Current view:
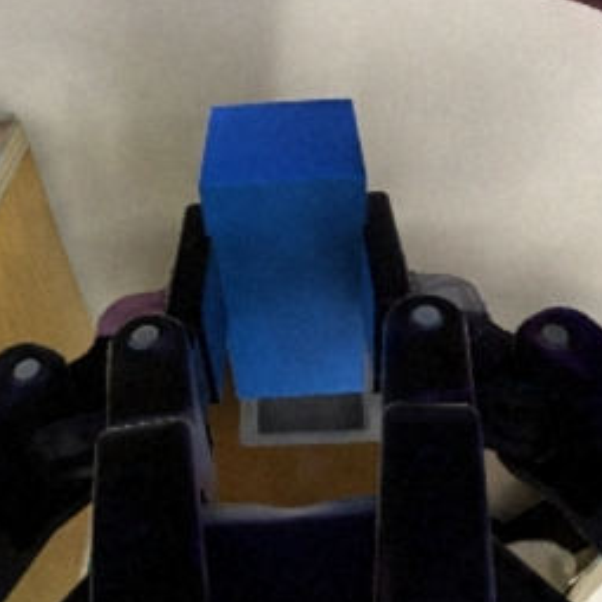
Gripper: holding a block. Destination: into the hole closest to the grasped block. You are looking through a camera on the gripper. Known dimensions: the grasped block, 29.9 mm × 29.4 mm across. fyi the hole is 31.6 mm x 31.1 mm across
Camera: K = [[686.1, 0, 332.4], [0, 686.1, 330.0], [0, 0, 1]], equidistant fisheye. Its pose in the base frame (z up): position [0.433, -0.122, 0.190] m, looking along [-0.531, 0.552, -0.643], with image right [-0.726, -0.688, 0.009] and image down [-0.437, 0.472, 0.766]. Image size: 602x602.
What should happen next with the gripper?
Swing the block's back end 16° to the near side, pivoting on its leading end. Move the block 2.3 mm right. Then slide it straight in.
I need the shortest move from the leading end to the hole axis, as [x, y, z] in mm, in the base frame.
[-1.6, -1.6, -0.5]
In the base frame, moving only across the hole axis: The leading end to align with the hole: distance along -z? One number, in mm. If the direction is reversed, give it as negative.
0.5
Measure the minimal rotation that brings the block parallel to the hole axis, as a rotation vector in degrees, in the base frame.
[-11, -11, -2]
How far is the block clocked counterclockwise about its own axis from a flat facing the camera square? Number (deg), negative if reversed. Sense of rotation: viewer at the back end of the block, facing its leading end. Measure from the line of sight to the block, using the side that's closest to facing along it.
-2
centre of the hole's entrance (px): x=309, y=377
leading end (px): x=298, y=349
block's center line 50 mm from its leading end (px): x=284, y=179
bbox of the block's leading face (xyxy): [237, 303, 363, 400]
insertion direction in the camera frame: [-0.01, 0.47, 0.88]
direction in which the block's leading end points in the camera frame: [0.02, 0.69, 0.73]
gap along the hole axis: 18.4 mm
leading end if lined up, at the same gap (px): x=307, y=347
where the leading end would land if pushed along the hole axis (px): x=300, y=379
